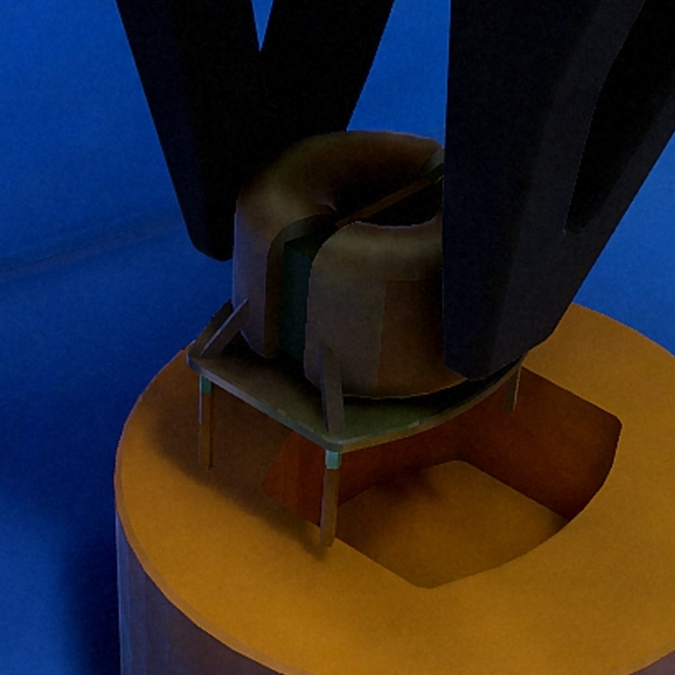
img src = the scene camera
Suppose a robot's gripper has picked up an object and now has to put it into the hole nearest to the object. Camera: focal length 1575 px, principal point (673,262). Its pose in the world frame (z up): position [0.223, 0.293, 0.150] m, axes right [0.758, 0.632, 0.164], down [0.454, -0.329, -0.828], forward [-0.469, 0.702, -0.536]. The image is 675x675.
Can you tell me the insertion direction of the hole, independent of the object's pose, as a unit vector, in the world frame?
[0.00, 0.00, -1.00]

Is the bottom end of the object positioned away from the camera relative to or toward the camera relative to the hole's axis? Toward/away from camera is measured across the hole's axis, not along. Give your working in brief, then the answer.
Leading end at (363,436), hole at (451,453)
Gap along the axis ≈ 2.0 mm
Pushed straight in, it lands at (362,451)
Its miss has a component of 5.4 px toward the camera
Scale that way ≈ 6.37 px/mm
Offset = 5.4 / 6.37 = 0.8 mm
Answer: toward

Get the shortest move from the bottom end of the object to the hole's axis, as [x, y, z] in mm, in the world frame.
[5.8, 6.9, 0.0]

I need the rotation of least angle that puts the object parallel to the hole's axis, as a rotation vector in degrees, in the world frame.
[1, 0, 0]

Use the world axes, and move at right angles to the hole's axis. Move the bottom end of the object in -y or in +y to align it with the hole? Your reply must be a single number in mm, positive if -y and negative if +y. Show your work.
Move right ≈ 9.0 mm, along [0.72, 0.70, 0.00]
Move away from the camera ≈ 0.9 mm, along [-0.70, 0.72, 0.00]
y: 9.0 × 0.7 + 0.9 × 0.72 = 6.9 mm
Answer: -6.9

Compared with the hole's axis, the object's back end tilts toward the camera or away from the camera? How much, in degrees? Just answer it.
1° away

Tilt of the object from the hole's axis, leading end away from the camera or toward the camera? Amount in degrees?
1° toward

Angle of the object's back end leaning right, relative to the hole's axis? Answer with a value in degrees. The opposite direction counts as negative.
1

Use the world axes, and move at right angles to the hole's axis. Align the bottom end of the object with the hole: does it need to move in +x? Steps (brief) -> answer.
Move right ≈ 9.0 mm, along [0.72, 0.70, 0.00]
Move away from the camera ≈ 0.9 mm, along [-0.70, 0.72, 0.00]
x: 9.0 × 0.72 + 0.9 × -0.7 = 5.8 mm
Answer: yes

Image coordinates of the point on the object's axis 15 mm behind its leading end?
(374,315)

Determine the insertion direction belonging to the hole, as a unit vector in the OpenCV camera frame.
[-0.16, 0.83, 0.54]

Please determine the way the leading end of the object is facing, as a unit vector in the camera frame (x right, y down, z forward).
[-0.17, 0.84, 0.52]

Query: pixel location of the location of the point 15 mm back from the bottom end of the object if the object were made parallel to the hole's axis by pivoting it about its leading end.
(372,317)

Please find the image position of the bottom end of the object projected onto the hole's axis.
(453,438)
